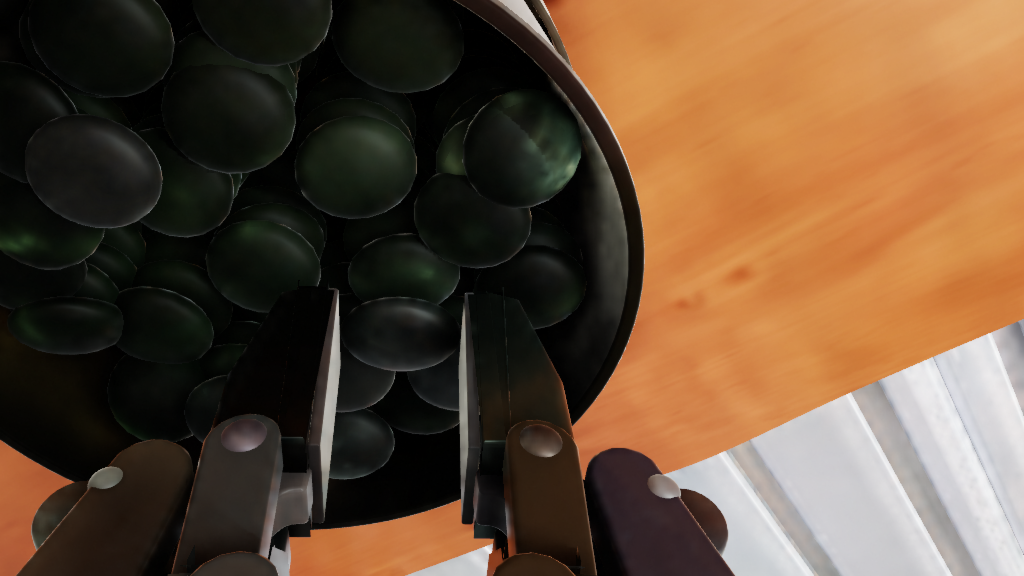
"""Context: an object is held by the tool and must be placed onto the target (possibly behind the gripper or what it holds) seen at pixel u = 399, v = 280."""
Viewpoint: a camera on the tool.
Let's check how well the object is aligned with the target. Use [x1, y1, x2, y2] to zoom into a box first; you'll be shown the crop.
[310, 200, 520, 410]
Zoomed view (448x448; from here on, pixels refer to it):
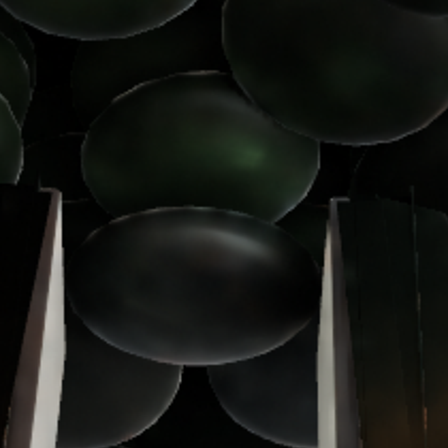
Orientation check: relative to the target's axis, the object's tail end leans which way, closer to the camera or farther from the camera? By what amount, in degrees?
Farther, 17°
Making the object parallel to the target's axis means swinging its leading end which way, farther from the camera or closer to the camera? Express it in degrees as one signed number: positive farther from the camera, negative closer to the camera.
17
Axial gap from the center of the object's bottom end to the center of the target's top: 9.8 mm
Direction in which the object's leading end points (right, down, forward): [-0.02, -0.84, 0.54]
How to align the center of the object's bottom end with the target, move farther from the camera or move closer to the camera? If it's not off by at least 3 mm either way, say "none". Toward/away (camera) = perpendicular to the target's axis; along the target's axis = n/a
none
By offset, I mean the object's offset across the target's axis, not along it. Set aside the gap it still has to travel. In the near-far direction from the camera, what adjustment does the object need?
Move it nearer the camera.
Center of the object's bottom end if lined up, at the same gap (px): (188, 248)
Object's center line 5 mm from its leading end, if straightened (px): (193, 308)
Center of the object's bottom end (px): (194, 266)
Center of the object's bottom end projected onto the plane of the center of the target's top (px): (197, 190)
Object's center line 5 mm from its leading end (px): (192, 319)
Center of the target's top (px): (190, 172)
